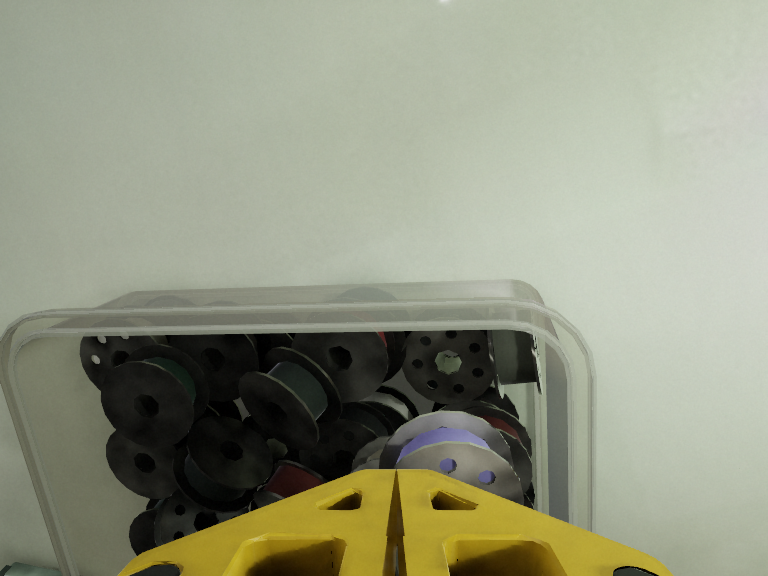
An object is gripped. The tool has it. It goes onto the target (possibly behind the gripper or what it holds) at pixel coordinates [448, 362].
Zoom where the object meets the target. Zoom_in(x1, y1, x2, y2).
zoom_in(290, 210, 630, 550)
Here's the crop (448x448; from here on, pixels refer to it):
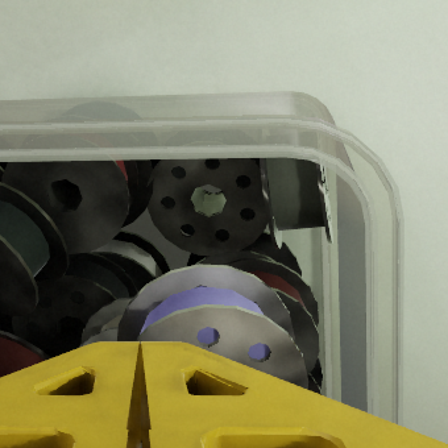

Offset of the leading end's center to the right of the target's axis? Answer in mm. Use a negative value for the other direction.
+3.3

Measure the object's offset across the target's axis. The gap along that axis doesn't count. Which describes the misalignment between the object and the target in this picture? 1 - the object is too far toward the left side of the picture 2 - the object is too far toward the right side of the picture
2

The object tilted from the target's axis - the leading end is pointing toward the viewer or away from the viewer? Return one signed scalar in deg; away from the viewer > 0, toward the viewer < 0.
+2

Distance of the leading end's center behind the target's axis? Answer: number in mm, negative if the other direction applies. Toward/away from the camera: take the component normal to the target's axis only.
-3.9

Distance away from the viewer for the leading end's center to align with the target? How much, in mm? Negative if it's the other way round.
+3.9

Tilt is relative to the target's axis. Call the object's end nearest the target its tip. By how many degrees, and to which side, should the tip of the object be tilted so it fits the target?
11° to the right

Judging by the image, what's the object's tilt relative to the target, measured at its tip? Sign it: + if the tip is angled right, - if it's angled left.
-11°
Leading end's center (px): (204, 341)
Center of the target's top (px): (208, 200)
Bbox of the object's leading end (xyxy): [117, 265, 293, 413]
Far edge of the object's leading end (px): (190, 413)
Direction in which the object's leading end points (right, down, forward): [-0.01, -0.35, 0.94]

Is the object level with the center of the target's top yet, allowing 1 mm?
No
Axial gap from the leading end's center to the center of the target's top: 43.6 mm
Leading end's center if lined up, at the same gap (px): (172, 361)
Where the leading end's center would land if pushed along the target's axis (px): (232, 183)
